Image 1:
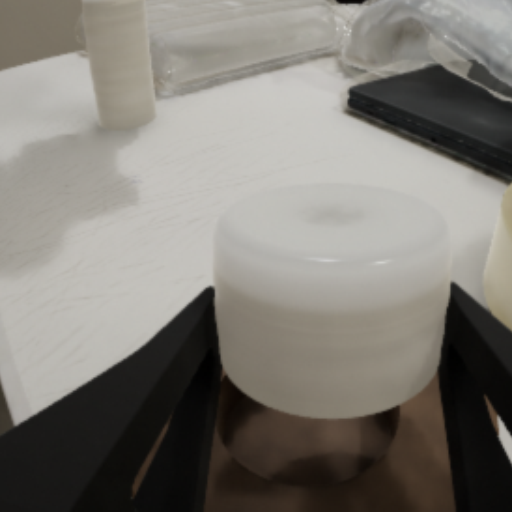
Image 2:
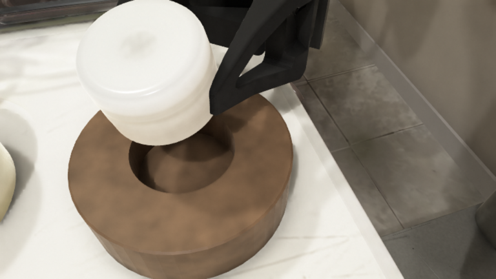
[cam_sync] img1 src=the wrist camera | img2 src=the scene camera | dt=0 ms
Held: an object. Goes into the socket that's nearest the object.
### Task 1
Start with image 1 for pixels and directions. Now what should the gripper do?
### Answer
Swing the object's back end 14° towards the camera, pivoting on its leading end. Shift the object 6 mm left and 4 mm away from the camera. Then slide it straight in.
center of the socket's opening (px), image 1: (306, 404)
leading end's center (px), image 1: (330, 344)
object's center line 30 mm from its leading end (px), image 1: (332, 232)
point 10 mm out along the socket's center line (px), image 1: (306, 385)
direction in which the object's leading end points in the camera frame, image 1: [-0.01, 0.98, 0.22]
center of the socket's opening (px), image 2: (182, 147)
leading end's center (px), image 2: (164, 93)
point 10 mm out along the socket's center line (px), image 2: (179, 135)
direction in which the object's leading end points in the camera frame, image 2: [0.10, 0.44, 0.89]
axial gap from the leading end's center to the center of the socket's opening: 33 mm
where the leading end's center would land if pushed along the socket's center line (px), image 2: (175, 138)
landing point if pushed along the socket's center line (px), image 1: (327, 415)
